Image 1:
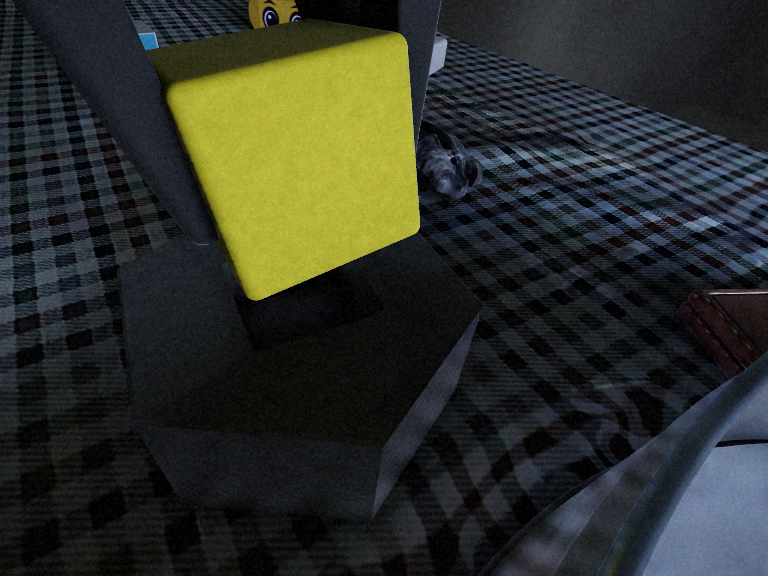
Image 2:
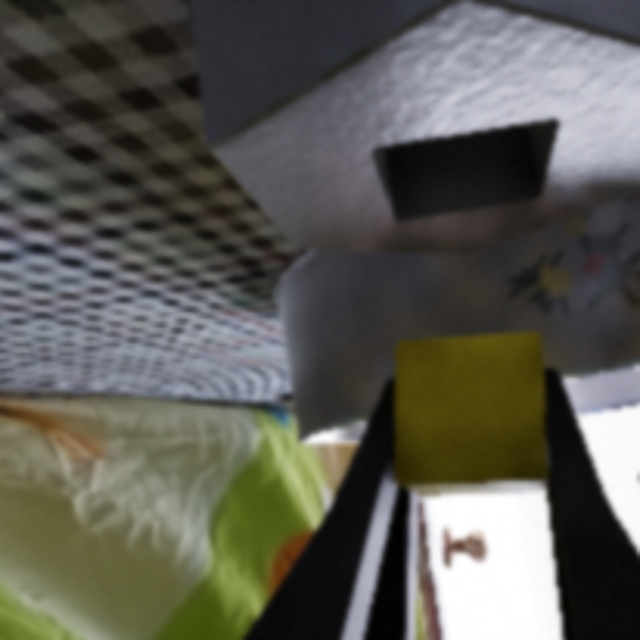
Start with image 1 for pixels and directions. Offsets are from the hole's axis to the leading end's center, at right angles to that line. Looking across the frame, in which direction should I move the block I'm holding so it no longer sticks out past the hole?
To the left.
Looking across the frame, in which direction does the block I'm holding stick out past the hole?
To the right.
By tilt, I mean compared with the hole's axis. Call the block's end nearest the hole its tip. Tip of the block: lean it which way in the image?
Left
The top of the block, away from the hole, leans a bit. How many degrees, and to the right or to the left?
9° to the left
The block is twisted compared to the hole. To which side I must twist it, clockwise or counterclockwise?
Clockwise
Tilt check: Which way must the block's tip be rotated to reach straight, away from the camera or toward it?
The tip must be rotated 6° away from the camera.
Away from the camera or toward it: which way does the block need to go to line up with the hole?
away
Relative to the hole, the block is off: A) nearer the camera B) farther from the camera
A
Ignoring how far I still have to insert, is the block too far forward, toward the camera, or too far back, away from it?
It's too far forward.
